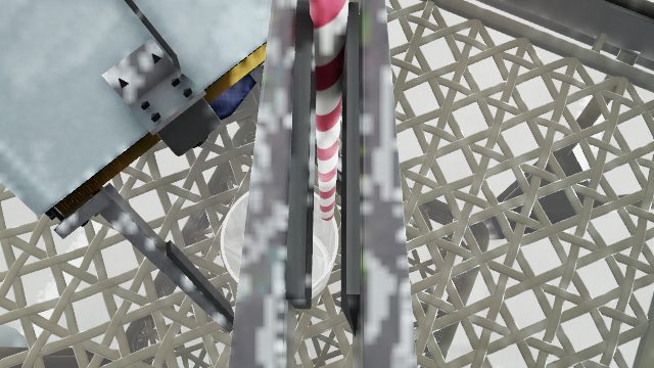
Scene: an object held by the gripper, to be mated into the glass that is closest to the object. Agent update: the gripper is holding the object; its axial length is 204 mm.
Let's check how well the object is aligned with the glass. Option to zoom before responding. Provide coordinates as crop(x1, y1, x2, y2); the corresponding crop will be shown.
crop(170, 48, 490, 368)
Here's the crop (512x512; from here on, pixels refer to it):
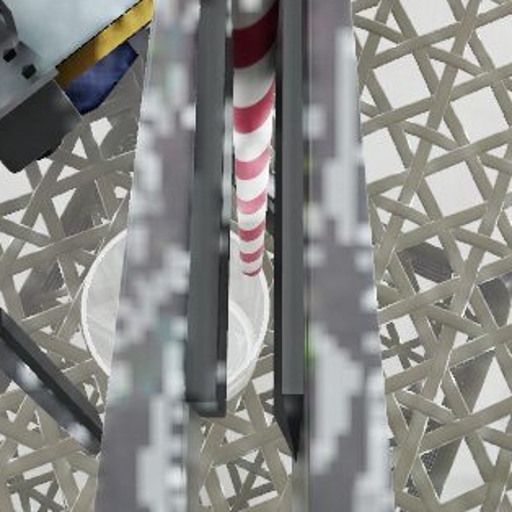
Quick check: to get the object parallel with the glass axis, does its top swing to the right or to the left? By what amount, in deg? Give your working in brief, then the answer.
Lower end at (251, 265)
50 mm back along its center line: (251, 219)
If it were straight, that would be at (251, 221)
The difference has a component of 0.4 px to the right
At about 4.16 px/mm, that's 0.4 / 4.16 = 0.1 mm
Its top leans asin(0.1 / 50) = 0° that way
Final answer: 0 degrees
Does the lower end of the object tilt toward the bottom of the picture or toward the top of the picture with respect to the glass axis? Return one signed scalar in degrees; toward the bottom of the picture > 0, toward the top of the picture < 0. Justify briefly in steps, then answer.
Lower end at (251, 265)
50 mm back along its center line: (251, 219)
If it were straight, that would be at (251, 221)
The difference has a component of 2.0 px toward the top of the picture
At about 4.03 px/mm, that's 2.0 / 4.03 = 0.5 mm
Its top leans asin(0.5 / 50) = 1° that way, so its lower end points toward the bottom of the picture
Final answer: 1
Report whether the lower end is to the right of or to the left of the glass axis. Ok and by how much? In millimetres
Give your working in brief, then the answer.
Lower end at (251, 265), glass at (175, 304)
Gap along the axis ≈ 6.5 mm
Pushed straight in, it lands at (251, 270)
Its miss has a component of 75.6 px to the right
Scale that way ≈ 3.26 px/mm
Offset = 75.6 / 3.26 = 23.2 mm
Final answer: 23.2 mm right
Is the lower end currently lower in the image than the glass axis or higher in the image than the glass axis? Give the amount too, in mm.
10.7 mm higher
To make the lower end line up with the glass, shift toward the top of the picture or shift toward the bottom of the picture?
Down
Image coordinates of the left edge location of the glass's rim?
(85, 304)
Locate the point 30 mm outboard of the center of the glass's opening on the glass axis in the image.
(164, 286)
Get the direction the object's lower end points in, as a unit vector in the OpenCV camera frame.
[0.00, 0.28, 0.96]
